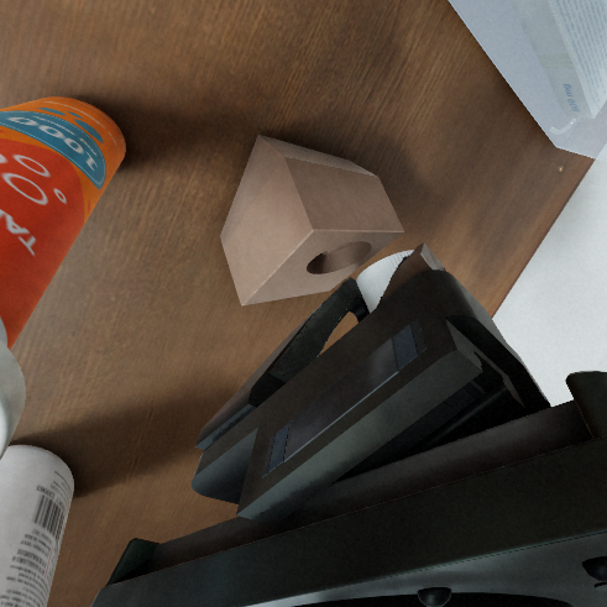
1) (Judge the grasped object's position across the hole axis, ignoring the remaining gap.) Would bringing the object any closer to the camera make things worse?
Yes
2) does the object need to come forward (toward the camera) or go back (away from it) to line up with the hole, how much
back, 7 mm
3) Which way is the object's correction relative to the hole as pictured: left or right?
Left
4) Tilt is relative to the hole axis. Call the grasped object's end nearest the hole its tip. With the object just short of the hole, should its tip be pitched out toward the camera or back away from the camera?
Out toward the camera
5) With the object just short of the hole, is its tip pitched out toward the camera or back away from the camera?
Back away from the camera
